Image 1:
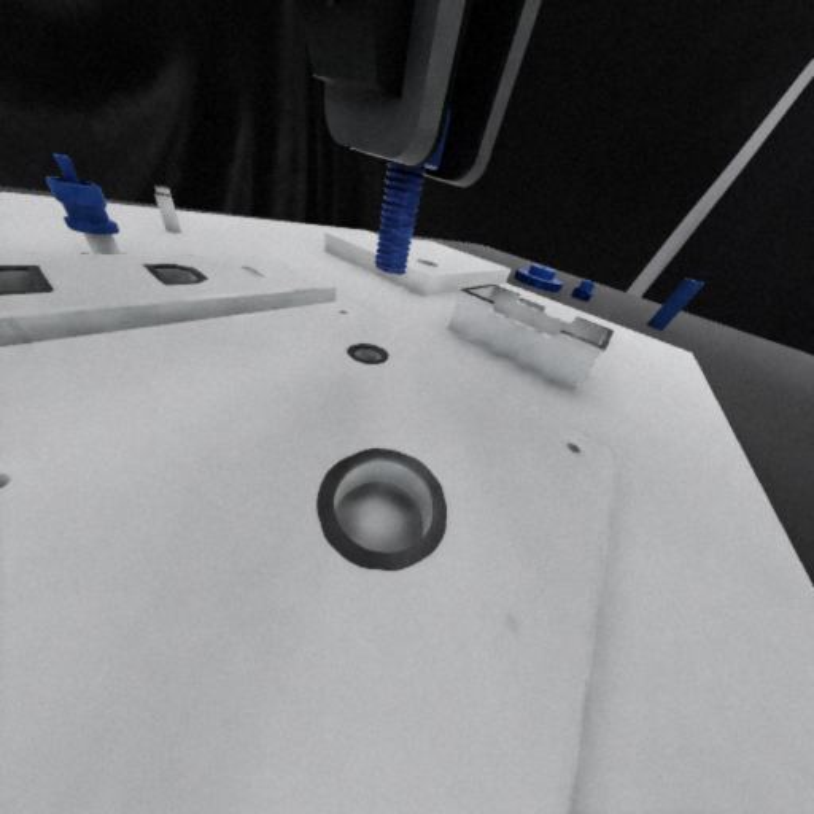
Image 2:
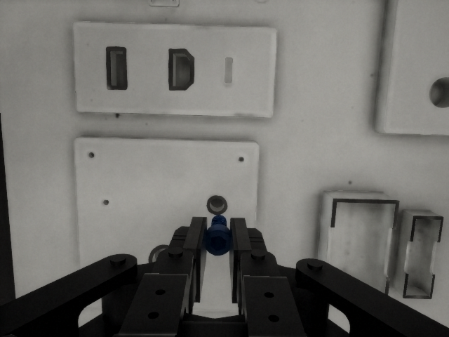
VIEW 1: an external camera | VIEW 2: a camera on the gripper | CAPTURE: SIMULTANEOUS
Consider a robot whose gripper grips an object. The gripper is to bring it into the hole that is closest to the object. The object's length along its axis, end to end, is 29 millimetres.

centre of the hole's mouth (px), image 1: (368, 353)
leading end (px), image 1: (389, 269)
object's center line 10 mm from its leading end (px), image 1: (397, 221)
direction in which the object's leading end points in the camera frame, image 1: [-0.22, 0.74, 0.64]
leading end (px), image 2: (219, 221)
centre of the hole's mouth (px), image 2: (216, 205)
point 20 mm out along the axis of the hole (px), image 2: (216, 215)
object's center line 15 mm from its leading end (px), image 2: (218, 232)
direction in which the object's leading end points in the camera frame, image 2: [0.00, -0.19, 0.98]
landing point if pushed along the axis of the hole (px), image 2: (219, 208)
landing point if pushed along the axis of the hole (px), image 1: (377, 354)
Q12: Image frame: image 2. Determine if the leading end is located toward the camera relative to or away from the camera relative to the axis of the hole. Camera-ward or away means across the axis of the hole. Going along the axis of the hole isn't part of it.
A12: away
